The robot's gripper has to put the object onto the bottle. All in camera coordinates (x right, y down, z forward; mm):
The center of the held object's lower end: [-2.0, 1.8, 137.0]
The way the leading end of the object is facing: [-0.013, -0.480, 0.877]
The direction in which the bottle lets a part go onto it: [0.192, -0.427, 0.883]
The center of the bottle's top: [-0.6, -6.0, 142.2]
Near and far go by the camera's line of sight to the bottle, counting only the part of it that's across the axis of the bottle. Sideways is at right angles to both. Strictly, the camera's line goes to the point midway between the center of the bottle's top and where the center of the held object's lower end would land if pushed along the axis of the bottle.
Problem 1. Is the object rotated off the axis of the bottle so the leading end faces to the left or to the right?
left
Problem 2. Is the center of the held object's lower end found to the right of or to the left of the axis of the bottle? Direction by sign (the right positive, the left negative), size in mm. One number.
2.1
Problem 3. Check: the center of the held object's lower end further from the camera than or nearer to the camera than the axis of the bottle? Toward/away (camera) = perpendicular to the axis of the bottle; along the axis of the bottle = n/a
further
